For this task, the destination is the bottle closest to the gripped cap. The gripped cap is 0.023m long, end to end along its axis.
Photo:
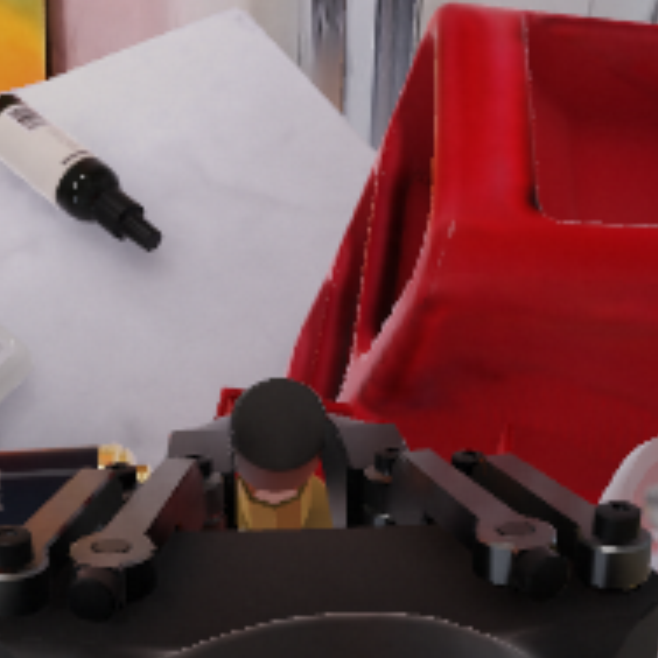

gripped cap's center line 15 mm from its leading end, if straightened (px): (273, 419)
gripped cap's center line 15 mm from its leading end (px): (278, 432)
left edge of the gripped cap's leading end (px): (230, 451)
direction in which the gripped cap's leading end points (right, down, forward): [0.02, 0.48, 0.88]
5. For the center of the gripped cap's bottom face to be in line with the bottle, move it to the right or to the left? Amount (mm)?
1 mm left
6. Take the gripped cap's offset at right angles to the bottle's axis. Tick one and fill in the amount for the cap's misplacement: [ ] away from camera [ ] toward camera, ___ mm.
Away from camera, 5 mm
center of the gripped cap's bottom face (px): (275, 449)
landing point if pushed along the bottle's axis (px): (276, 457)
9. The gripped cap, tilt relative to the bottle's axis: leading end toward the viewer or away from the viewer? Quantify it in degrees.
13 degrees away
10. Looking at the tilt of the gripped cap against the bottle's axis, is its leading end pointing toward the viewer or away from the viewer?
away
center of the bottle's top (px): (273, 476)
